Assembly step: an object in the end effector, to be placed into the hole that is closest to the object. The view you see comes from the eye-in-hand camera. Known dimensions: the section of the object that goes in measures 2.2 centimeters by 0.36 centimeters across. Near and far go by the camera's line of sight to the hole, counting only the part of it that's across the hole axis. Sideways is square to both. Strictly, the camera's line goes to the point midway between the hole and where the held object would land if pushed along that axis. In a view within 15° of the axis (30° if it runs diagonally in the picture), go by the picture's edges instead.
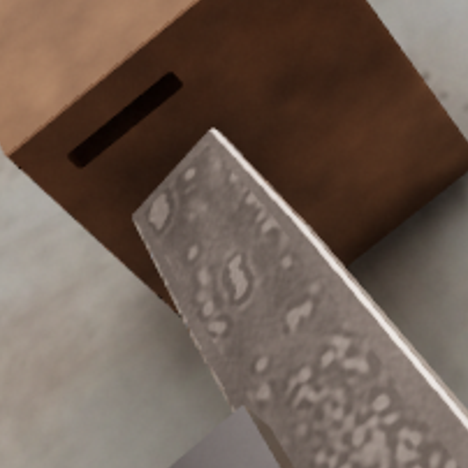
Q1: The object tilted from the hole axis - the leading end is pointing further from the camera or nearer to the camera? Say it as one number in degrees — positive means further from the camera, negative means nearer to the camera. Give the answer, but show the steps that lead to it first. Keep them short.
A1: If it were straight, the object would be seen about 41° from end-on
It's seen about 40° from end-on
Its back end leans 41 - 40 = 1° nearer to the camera, so its leading end points further from the camera
=> 1
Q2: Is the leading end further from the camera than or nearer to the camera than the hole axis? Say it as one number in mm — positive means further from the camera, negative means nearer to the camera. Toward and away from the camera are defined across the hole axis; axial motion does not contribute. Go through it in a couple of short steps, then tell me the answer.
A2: Leading end at (176, 176), hole at (125, 120)
Gap along the axis ≈ 19.1 mm
Pushed straight in, it lands at (137, 112)
Its miss has a component of 1.0 px nearer to the camera
Scale that way ≈ 4.8 px/mm
Offset = 1.0 / 4.8 = 0.2 mm
=> -0.2
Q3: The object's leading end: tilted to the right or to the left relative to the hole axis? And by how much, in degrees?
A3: left, 2 degrees
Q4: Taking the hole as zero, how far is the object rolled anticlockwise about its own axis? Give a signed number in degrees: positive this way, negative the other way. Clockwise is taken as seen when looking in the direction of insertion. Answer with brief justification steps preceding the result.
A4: Across its leading end, its midline runs from (136, 222) to (218, 130)
Matched to the hole, that would run from (129, 217) to (224, 136)
So it's rolled about 10° anticlockwise
=> 10
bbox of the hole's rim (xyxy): [65, 69, 184, 170]
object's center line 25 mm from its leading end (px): (240, 266)
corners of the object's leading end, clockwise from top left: (212, 126), (224, 135), (142, 226), (129, 218)
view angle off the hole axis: 38 degrees
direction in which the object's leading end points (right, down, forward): [-0.41, -0.57, 0.71]
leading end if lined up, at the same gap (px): (164, 185)
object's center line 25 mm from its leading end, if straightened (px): (235, 271)
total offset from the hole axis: 2.4 mm
